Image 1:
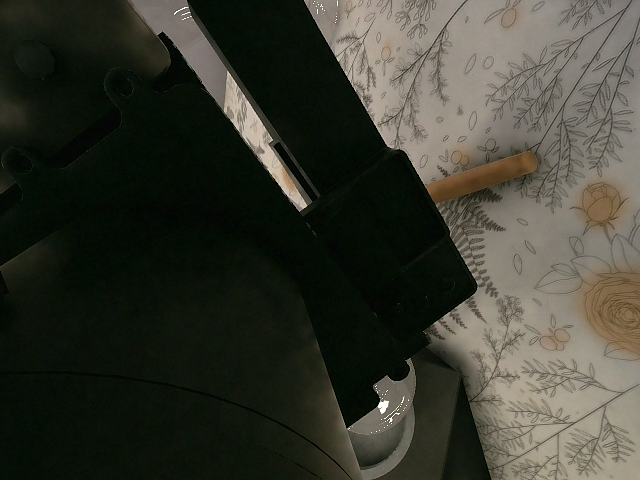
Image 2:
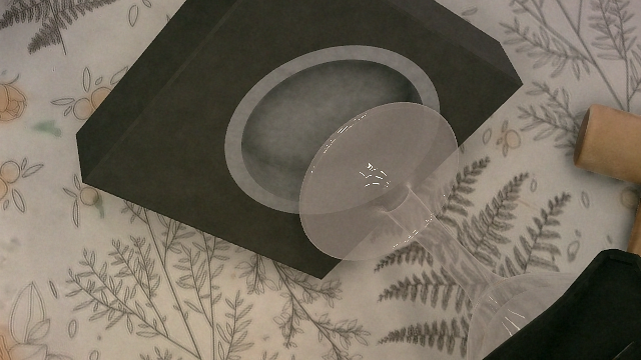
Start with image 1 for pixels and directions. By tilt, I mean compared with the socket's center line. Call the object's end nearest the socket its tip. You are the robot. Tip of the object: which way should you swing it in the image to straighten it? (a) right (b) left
b
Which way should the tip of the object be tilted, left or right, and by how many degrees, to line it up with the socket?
Left, 14 degrees
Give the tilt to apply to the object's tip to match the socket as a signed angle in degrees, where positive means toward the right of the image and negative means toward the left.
-14°
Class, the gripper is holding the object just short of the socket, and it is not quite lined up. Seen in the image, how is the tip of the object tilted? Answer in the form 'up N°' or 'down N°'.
down 9°
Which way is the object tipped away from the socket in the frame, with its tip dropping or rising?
dropping
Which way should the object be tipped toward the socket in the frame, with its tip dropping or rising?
rising
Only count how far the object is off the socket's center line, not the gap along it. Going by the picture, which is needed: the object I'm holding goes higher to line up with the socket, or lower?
lower
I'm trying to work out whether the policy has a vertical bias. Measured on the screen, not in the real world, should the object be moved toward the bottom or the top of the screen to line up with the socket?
Bottom
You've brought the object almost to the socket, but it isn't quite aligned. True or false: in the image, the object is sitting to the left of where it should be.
False
